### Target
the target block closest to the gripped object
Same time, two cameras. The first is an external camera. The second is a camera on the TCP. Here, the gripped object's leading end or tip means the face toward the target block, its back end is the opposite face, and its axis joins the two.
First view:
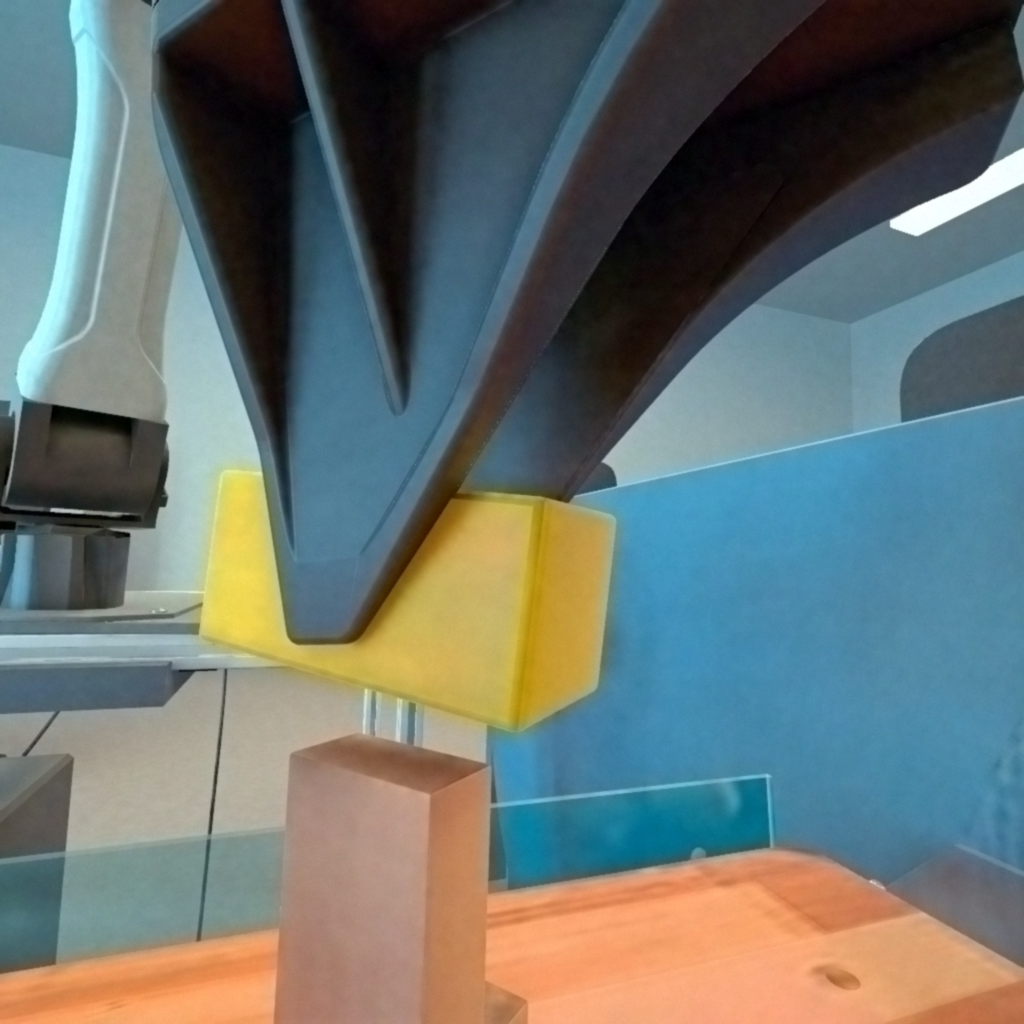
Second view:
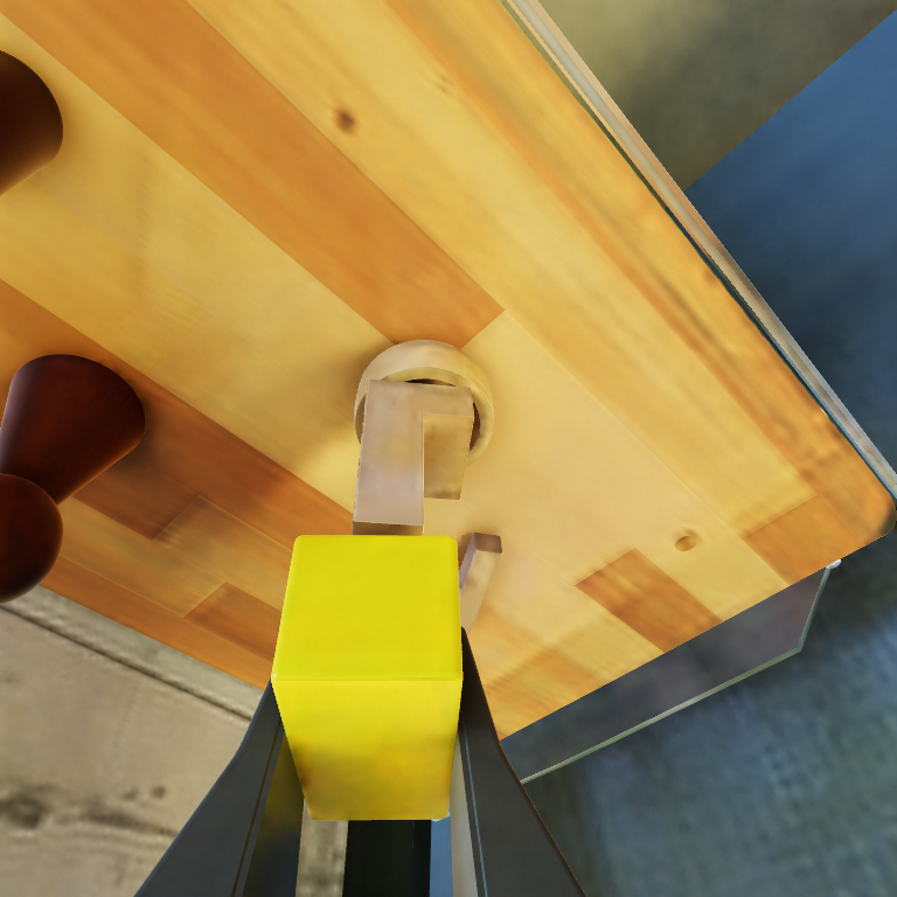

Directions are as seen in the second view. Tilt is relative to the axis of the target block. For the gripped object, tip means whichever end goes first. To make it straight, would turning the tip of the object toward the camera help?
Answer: No

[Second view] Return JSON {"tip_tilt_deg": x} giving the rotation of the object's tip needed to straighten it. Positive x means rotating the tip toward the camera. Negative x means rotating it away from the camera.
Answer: {"tip_tilt_deg": -6.1}

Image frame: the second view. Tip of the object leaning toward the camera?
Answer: Yes

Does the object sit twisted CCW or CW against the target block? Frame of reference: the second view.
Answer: It sits twisted 4.2° CCW.

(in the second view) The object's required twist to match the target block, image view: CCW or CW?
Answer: CW
